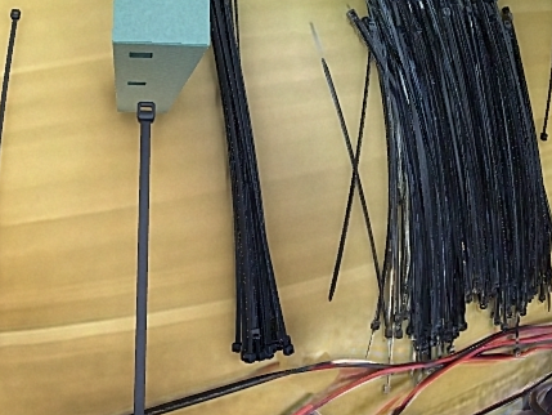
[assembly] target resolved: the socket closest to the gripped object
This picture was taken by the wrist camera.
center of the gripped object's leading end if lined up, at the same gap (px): (139, 105)
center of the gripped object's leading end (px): (146, 103)
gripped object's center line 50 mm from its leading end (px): (142, 282)
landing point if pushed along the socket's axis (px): (147, 52)
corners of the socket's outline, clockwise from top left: (129, 52), (153, 52), (152, 58), (128, 57)
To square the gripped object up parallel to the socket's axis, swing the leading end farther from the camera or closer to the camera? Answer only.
closer
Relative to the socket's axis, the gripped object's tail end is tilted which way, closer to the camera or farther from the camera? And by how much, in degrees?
closer, 12°
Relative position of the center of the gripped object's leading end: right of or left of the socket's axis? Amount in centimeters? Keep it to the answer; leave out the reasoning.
right, 0.2 cm
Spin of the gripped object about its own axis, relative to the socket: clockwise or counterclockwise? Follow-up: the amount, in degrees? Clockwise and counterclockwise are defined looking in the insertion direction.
Hard to tell from this view: probably between 21° clockwise and 13° counterclockwise. A closer look or another angle would help.
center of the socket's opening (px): (140, 55)
